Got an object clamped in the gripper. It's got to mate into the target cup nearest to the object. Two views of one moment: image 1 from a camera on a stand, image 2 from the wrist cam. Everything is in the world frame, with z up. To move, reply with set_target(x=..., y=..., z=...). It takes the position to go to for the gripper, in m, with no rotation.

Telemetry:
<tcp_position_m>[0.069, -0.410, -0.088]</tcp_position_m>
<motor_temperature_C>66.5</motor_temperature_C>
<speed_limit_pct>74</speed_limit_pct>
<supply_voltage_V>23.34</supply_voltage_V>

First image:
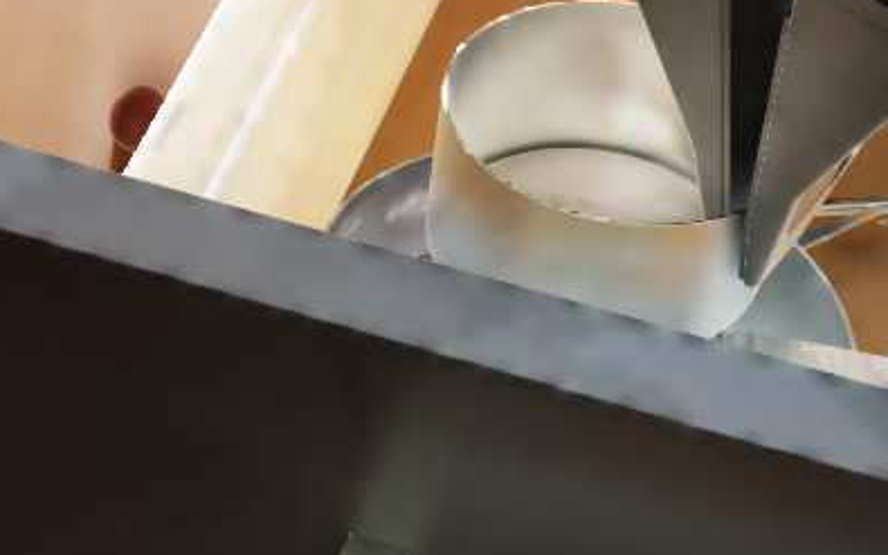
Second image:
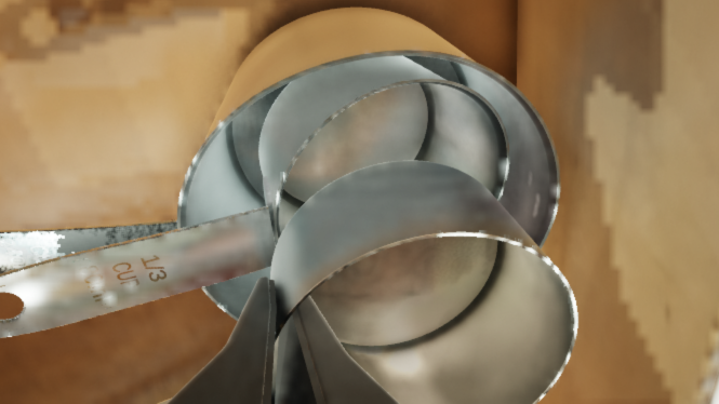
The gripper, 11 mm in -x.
set_target(x=0.058, y=-0.410, z=-0.088)

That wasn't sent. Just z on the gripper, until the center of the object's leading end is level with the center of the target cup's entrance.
set_target(x=0.069, y=-0.410, z=-0.094)
